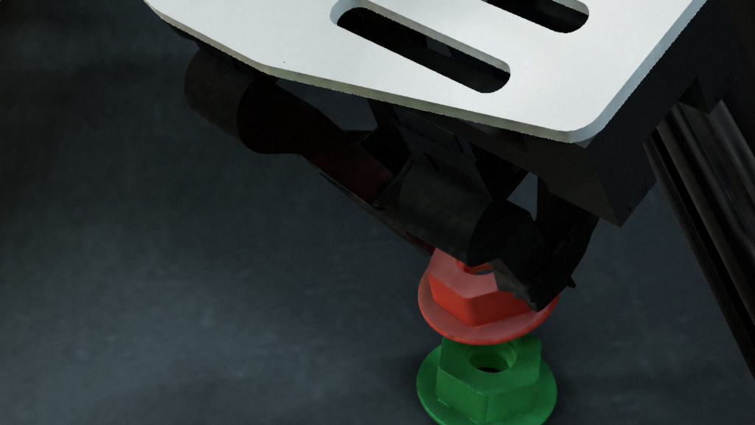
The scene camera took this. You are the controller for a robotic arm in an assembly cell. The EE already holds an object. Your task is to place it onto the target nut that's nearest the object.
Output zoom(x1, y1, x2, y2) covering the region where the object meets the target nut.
zoom(400, 190, 630, 420)
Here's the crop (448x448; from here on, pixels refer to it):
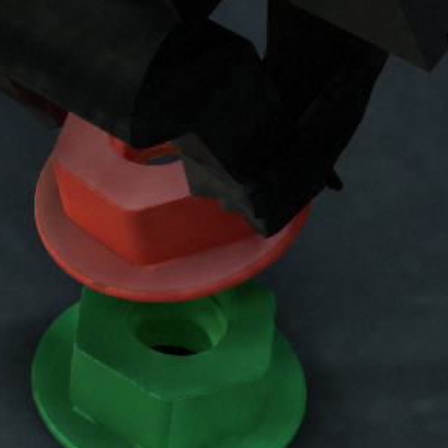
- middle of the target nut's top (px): (177, 317)
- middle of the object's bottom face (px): (174, 197)
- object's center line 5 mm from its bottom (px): (168, 170)
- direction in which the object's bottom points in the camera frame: [0.19, 0.70, 0.69]
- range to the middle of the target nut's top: 36.3 cm
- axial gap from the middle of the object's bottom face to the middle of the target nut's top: 10.7 mm
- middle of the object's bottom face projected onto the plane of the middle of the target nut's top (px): (167, 258)
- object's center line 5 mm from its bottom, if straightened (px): (177, 167)
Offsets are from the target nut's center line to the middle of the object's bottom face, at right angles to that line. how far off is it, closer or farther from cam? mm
farther, 9.9 mm
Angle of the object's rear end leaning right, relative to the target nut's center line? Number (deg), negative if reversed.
-12.5
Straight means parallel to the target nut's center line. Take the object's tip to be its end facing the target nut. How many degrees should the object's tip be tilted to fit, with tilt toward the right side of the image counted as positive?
-12.5°
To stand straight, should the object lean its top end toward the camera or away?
away
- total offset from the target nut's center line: 10.1 mm
